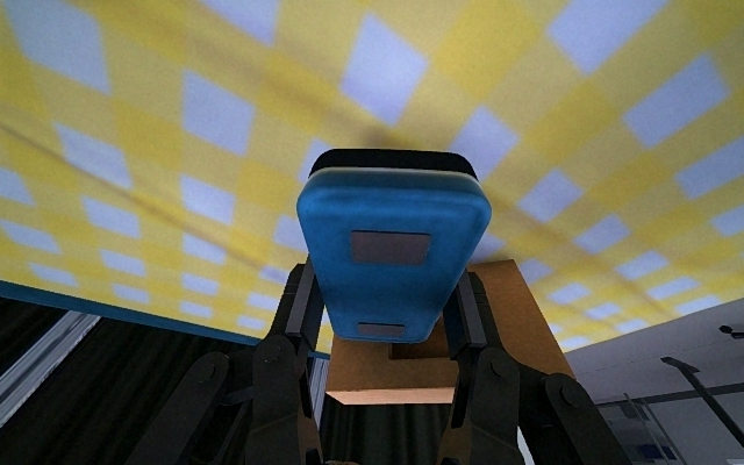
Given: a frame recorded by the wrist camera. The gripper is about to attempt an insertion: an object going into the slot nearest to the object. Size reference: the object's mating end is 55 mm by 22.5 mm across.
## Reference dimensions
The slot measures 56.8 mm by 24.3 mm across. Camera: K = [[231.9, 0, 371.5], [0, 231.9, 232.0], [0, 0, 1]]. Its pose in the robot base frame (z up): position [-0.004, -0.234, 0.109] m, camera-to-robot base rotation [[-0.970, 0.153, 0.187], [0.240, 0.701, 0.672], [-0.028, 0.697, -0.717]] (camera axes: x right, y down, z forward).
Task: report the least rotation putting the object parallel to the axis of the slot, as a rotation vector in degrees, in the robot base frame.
[3, 0, 15]
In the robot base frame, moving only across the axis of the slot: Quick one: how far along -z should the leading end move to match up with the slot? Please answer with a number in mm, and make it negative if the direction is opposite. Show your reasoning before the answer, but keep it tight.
Move right ≈ 29.1 mm, along [-0.97, 0.00, -0.25]
Move to the far side ≈ -14.7 mm, along [0.25, 0.00, -0.97]
z: 29.1 × -0.25 + -14.7 × -0.97 = 7.0 mm
Answer: -7.0
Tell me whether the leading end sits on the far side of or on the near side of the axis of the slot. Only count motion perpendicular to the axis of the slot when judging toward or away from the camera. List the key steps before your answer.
Leading end at (380, 323), slot at (433, 336)
Gap along the axis ≈ 7.5 mm
Pushed straight in, it lands at (382, 328)
Its miss has a component of 23.3 px to the far side
Scale that way ≈ 1.58 px/mm
Offset = 23.3 / 1.58 = 14.7 mm
Answer: Far side
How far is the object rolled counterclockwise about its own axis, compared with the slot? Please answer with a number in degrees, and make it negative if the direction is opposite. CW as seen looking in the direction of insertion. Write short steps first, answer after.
Across its leading end, its midline runs from (346, 321) to (414, 325)
Matched to the slot, that would run from (346, 322) to (414, 324)
So it's rolled about 2° clockwise
Answer: -2
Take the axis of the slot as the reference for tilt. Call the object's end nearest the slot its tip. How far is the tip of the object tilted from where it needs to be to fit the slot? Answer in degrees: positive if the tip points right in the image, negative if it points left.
-13°
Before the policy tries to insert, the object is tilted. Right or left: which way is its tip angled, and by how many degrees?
Left, 13 degrees
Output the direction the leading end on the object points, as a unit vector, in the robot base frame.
[0.25, 0.97, -0.05]
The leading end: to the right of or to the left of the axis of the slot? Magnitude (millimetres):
Left, 29.1 mm
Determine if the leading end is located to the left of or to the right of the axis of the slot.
Left
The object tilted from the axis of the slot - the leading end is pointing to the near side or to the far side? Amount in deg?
Far side, 7°
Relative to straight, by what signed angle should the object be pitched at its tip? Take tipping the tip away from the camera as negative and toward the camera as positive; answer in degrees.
+7°
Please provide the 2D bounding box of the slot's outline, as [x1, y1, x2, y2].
[387, 313, 489, 360]
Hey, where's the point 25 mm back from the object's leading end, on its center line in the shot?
(381, 306)
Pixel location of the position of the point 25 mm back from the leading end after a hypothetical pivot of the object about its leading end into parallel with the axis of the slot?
(370, 304)
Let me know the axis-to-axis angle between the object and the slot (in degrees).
15°
